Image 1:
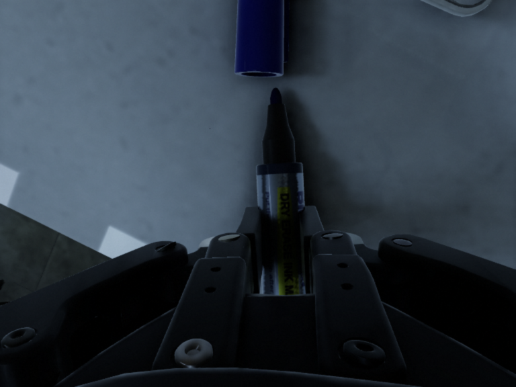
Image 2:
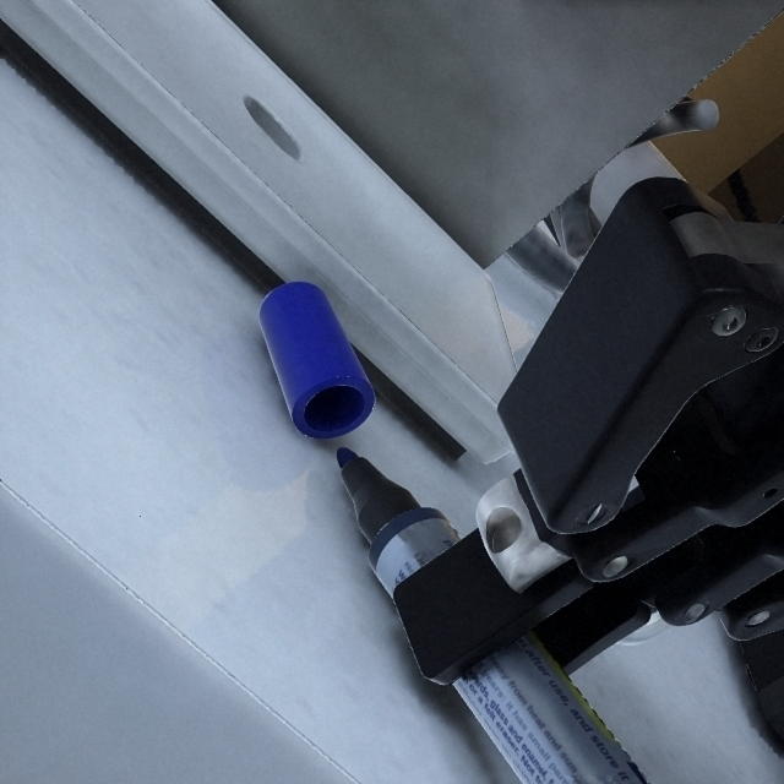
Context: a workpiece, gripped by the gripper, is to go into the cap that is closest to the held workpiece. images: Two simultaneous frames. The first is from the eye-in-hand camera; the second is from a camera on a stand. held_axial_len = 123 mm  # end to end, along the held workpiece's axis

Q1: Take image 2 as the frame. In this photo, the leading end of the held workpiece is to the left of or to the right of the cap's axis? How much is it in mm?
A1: 2.3 mm left
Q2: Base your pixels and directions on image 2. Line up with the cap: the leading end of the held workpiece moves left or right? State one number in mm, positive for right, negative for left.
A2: 2.3
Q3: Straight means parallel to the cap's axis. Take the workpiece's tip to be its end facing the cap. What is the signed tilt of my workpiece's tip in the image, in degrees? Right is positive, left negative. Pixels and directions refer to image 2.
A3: -11°
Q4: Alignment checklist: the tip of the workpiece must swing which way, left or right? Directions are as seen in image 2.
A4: right
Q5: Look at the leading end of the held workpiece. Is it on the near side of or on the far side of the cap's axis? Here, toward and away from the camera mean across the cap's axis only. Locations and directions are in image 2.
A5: far side
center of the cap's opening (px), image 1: [258, 74]
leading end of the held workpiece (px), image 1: [275, 87]
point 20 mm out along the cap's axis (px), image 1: [257, 127]
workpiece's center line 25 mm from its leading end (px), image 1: [278, 150]
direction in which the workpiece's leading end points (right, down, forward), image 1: [-0.05, -1.00, -0.02]
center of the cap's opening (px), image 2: [334, 408]
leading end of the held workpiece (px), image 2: [339, 449]
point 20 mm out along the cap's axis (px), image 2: [361, 474]
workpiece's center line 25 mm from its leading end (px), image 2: [394, 523]
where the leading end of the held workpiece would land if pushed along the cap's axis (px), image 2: [334, 435]
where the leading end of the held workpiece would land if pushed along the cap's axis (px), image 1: [275, 76]
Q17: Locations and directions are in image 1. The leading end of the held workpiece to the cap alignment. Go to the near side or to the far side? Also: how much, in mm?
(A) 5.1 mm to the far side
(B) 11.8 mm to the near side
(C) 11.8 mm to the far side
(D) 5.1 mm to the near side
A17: D
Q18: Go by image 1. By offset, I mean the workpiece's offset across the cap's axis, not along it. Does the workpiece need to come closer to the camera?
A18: Yes.
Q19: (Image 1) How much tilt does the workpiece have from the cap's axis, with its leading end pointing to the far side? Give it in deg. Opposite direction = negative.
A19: 10
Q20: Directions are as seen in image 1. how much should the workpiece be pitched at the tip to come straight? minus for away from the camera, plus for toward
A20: +10°
